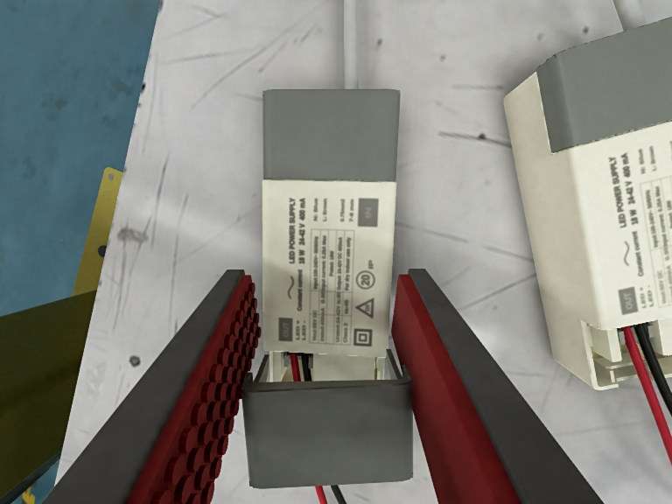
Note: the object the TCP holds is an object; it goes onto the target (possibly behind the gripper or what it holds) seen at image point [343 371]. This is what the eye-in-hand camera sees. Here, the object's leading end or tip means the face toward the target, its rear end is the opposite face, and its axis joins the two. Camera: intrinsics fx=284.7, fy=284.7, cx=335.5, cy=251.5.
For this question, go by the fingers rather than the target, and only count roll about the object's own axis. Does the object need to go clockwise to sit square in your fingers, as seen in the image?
Yes

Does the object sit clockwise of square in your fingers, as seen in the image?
No

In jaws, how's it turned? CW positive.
-2.4°

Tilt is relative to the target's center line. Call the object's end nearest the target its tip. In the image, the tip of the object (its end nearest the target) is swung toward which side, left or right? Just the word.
left

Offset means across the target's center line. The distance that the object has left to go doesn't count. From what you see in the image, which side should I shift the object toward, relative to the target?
The right

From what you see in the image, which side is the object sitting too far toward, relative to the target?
The left

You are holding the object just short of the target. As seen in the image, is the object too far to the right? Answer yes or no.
No

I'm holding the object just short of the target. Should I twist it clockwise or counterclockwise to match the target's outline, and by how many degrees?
Clockwise, 3.0 degrees.
